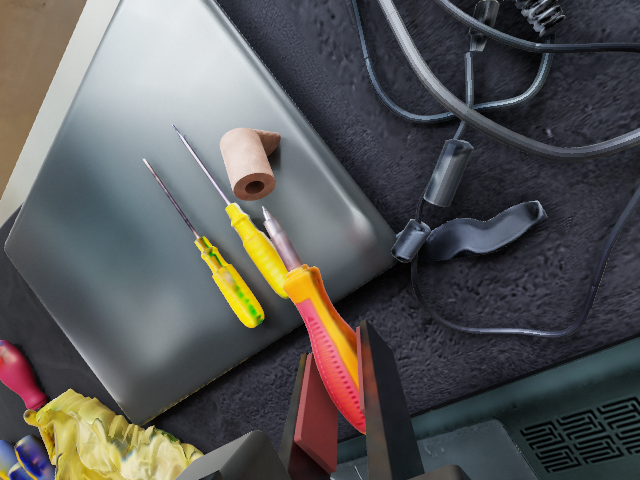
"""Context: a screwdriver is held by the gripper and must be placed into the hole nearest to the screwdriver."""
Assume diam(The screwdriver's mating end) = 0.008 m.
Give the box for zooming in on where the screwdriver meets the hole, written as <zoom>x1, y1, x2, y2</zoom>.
<zoom>220, 130, 350, 260</zoom>
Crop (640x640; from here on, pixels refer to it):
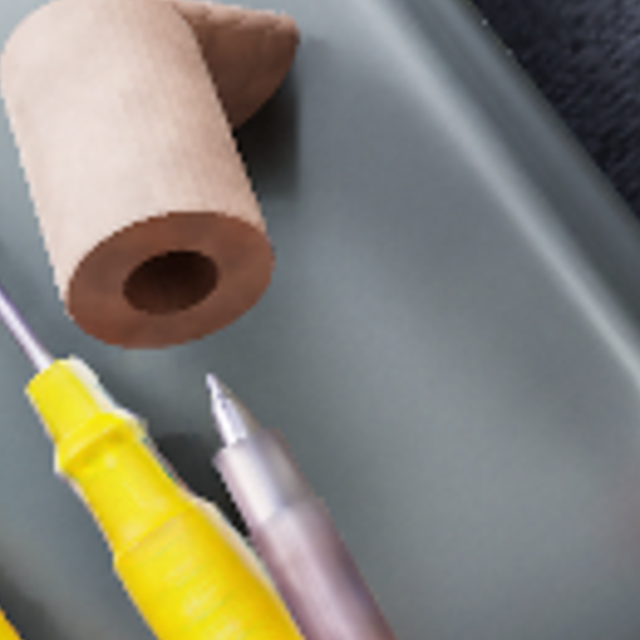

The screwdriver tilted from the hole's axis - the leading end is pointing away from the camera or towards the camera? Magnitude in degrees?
Towards, 15.8°

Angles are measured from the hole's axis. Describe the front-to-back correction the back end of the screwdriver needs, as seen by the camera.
Leaning toward the camera

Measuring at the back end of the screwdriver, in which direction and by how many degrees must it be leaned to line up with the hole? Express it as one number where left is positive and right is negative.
+9.3°

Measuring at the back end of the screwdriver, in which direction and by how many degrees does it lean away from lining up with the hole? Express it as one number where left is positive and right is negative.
-9.3°

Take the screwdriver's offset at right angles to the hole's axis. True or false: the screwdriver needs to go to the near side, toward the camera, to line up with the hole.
True

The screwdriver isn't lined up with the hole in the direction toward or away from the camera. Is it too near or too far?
Too far
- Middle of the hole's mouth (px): (172, 282)
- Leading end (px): (210, 376)
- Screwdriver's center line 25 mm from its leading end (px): (328, 596)
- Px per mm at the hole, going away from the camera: 6.4
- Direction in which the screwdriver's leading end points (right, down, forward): [-0.48, -0.87, 0.14]
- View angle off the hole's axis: 52.4°
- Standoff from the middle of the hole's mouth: 0.0077 m
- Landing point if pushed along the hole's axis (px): (190, 315)
